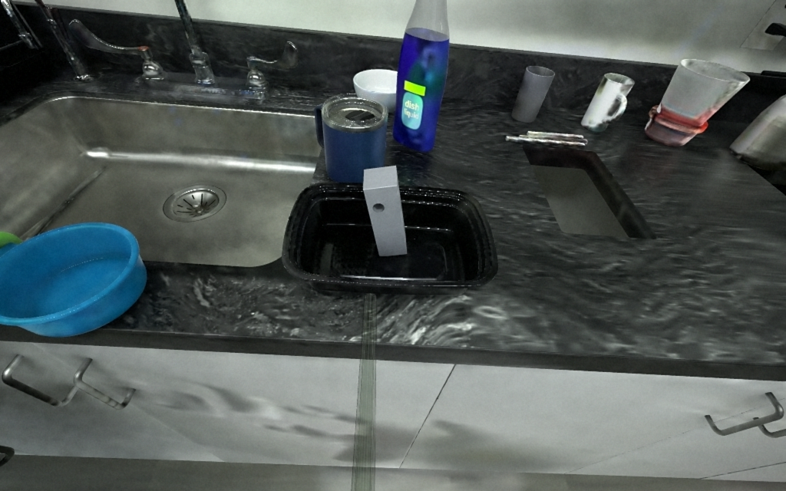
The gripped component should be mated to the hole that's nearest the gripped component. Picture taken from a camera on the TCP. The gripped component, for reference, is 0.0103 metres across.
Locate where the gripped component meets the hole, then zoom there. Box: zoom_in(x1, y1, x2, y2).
zoom_in(250, 160, 460, 370)
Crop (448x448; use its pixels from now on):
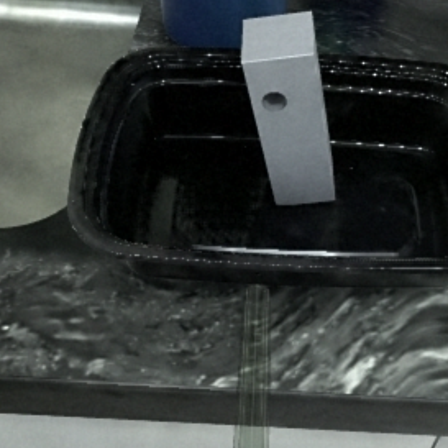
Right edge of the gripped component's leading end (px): [270, 295]

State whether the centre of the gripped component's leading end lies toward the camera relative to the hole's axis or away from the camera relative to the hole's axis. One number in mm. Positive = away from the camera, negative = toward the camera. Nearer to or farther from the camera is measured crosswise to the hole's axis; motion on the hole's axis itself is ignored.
-2
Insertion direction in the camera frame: [-0.03, -0.74, 0.67]
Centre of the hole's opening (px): [274, 101]
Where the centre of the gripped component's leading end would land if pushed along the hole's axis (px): [260, 98]
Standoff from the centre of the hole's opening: 113 mm
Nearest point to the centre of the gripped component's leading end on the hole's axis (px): [274, 298]
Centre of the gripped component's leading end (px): [257, 294]

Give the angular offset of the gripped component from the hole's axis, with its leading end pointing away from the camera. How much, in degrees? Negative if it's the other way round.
19

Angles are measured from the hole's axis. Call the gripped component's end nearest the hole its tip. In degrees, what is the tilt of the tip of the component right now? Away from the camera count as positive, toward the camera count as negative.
+19°
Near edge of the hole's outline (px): [274, 92]
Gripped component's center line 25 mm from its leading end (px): [255, 339]
